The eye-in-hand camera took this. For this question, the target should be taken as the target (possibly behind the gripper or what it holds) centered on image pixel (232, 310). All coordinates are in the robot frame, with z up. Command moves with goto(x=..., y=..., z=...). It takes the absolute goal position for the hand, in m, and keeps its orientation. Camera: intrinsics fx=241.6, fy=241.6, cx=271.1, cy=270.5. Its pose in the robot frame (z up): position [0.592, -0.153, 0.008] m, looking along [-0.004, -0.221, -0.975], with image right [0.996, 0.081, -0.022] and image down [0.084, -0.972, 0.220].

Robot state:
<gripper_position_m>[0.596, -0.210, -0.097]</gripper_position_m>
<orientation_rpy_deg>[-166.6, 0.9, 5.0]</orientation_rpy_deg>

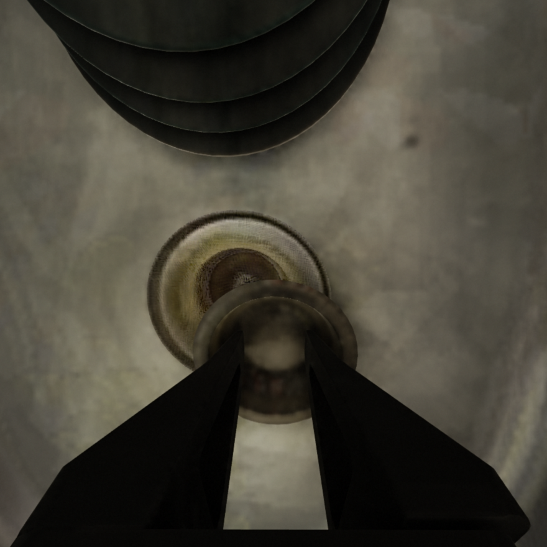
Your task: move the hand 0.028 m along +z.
goto(x=0.596, y=-0.210, z=-0.069)
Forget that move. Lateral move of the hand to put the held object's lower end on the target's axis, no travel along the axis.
goto(x=0.574, y=-0.199, z=-0.097)
